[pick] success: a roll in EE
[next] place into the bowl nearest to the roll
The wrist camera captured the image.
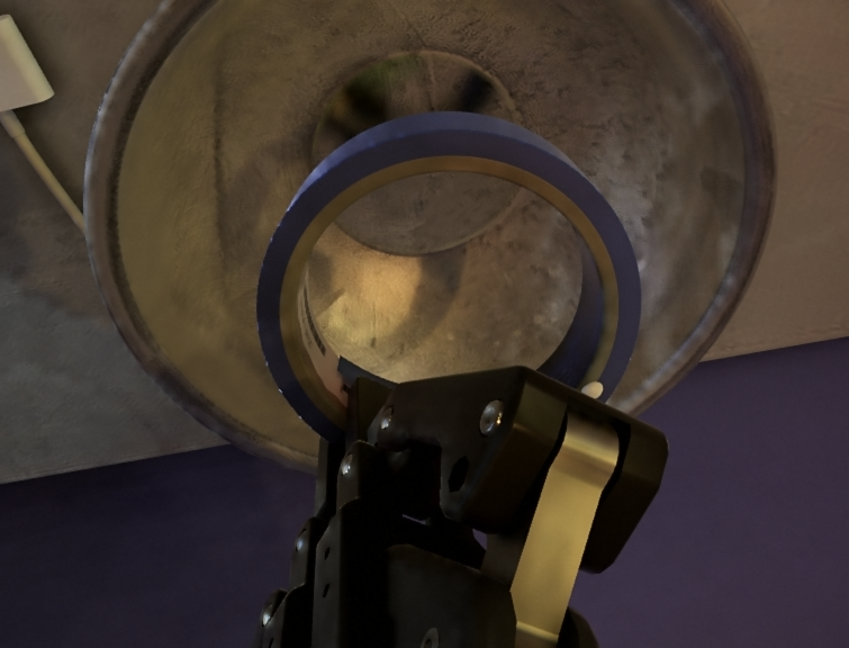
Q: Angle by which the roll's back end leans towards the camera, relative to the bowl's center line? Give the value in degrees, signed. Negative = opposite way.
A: 12

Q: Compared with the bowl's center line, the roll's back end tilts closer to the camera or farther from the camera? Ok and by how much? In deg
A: 12 deg closer

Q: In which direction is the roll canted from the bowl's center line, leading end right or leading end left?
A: right

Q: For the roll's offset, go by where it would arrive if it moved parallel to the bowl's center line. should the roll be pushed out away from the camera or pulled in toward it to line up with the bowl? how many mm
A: pushed out away from the camera, 3.9 mm

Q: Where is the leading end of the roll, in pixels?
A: (445, 286)

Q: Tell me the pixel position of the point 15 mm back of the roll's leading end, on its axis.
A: (447, 309)

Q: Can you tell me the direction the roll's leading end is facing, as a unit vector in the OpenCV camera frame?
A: [-0.01, -0.43, 0.90]

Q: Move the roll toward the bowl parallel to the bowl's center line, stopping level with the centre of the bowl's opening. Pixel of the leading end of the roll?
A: (440, 259)

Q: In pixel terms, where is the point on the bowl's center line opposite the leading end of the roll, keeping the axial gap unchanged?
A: (446, 297)

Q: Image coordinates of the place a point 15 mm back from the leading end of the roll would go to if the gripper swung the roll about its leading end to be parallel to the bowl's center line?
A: (451, 319)
